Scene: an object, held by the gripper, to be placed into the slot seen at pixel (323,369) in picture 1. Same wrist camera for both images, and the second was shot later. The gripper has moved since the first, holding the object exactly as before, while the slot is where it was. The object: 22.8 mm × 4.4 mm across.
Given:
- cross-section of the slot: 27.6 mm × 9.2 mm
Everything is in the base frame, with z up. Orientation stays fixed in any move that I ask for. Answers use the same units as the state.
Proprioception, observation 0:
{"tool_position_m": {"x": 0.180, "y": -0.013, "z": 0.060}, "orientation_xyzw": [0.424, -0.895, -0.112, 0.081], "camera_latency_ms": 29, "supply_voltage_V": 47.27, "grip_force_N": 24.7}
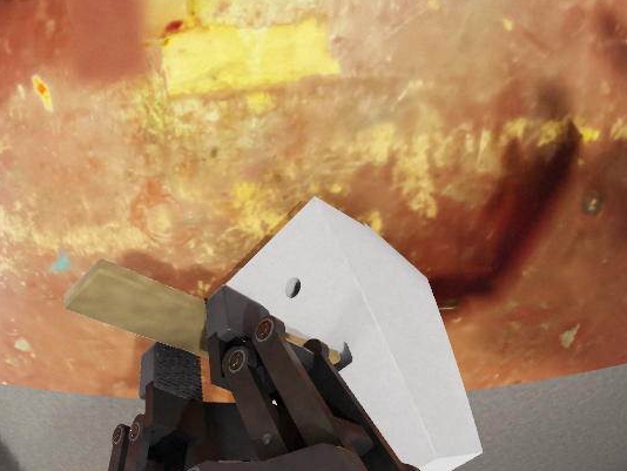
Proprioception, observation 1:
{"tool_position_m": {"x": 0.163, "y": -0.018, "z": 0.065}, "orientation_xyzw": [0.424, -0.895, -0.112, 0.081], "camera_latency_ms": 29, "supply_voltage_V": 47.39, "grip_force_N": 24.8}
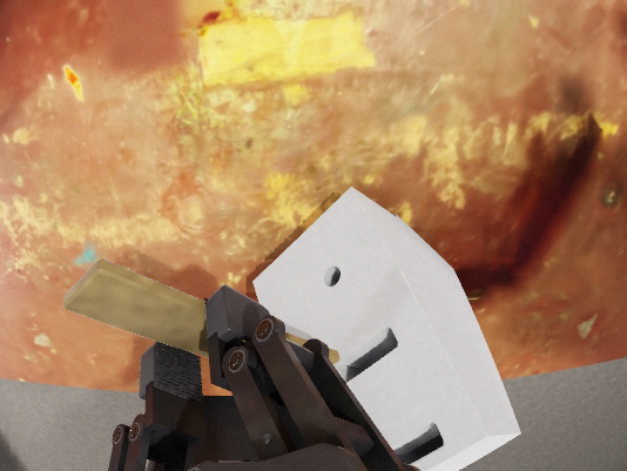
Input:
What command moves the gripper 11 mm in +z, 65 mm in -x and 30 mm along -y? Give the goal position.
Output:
{"x": 0.098, "y": -0.048, "z": 0.076}

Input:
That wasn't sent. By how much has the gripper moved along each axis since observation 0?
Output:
{"x": -0.017, "y": -0.005, "z": 0.005}
